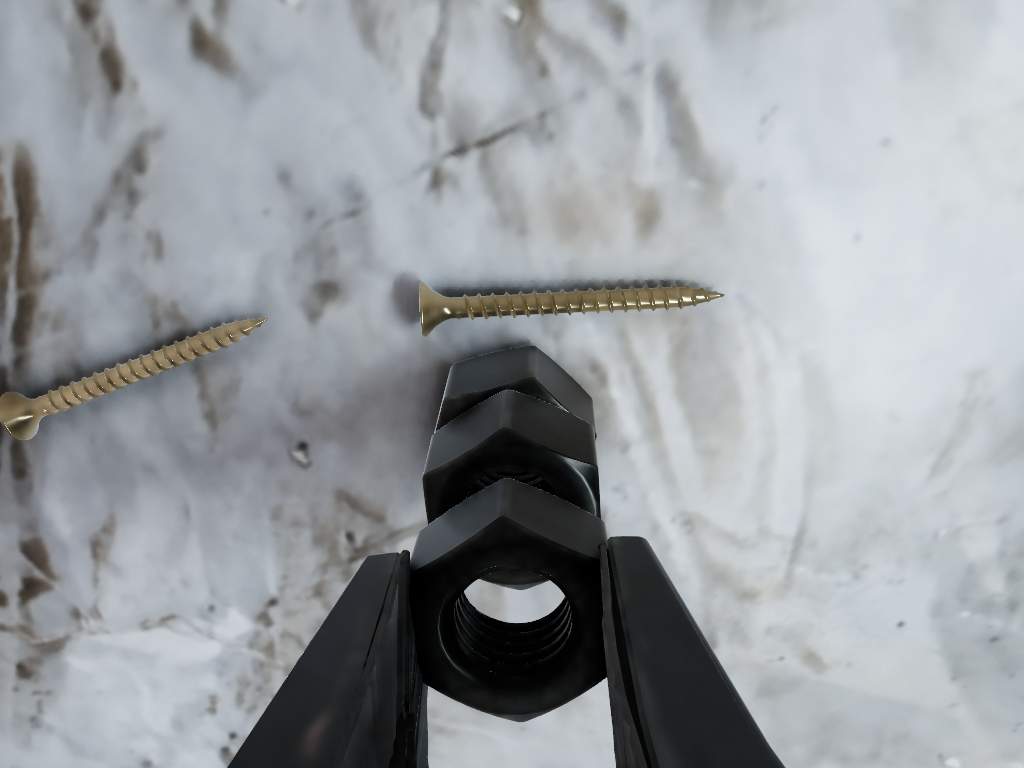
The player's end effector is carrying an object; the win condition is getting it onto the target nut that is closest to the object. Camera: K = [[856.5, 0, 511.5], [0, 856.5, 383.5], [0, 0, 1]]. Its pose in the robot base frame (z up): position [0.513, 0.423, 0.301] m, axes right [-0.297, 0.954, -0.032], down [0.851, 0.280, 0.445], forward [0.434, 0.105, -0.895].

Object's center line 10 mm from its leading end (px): x=512, y=618
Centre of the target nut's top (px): x=513, y=518
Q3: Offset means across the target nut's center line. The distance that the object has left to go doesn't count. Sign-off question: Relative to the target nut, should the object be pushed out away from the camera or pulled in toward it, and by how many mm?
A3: In toward the camera, 2.8 mm
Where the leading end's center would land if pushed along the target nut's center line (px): x=516, y=537
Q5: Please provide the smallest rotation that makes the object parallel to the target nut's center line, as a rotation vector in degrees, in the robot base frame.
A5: [-3, 9, 0]
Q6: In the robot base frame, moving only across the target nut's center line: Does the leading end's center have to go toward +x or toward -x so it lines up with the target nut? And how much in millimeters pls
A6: -x, 2.5 mm
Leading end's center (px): x=515, y=570
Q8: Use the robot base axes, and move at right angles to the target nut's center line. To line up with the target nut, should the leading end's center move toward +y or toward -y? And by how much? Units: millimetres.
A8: -y, 1.2 mm
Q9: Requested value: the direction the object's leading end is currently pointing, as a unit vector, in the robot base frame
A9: [0.16, 0.05, -0.99]
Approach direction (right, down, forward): [0.03, -0.45, 0.89]
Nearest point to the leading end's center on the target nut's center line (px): x=511, y=551
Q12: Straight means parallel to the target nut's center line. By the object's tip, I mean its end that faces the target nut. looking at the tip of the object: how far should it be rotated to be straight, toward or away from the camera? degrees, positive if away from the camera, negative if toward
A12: -10°
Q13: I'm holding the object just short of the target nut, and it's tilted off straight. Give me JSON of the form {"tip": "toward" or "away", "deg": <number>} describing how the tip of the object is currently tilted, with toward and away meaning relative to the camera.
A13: {"tip": "away", "deg": 10}
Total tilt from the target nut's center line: 10°
